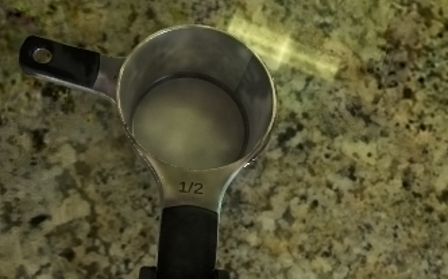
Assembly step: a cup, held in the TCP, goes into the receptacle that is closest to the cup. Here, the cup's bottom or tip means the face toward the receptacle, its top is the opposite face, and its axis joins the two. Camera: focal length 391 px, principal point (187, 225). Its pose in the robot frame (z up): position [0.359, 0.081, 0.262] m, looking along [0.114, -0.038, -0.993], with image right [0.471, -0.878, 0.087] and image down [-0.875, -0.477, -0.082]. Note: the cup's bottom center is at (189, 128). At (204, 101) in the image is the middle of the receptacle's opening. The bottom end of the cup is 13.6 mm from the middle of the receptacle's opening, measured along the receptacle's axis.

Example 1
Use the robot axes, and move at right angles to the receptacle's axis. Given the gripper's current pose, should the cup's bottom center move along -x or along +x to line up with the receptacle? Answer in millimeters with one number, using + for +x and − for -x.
23.0
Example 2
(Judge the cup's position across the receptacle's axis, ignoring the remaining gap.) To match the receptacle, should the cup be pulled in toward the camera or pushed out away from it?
Pushed out
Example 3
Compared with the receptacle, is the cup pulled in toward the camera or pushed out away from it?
Pulled in
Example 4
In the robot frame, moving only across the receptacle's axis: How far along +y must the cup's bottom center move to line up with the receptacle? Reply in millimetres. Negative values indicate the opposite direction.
1.0
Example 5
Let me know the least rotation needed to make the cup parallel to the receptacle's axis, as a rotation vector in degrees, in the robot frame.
[2, -6, 0]
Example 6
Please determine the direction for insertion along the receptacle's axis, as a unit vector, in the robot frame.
[0.00, 0.00, -1.00]
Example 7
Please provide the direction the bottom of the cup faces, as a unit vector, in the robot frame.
[-0.10, -0.04, -0.99]
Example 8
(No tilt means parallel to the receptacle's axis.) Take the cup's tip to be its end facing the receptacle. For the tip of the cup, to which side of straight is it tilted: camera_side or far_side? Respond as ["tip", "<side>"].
["tip", "camera_side"]
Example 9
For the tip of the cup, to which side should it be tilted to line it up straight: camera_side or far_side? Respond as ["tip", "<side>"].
["tip", "far_side"]
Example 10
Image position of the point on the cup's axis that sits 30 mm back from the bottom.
(196, 100)
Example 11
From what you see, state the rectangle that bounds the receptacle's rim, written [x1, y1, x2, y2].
[130, 31, 276, 173]
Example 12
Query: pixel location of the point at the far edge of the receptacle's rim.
(225, 35)
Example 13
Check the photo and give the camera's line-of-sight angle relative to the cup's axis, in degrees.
25.4°
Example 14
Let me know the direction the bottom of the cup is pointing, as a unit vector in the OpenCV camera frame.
[-0.10, 0.19, 0.98]
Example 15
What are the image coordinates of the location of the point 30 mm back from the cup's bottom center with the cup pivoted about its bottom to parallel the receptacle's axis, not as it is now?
(195, 107)
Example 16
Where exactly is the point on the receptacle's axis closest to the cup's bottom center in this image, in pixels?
(208, 91)
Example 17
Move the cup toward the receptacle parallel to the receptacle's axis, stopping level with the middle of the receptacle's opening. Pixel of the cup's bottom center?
(187, 136)
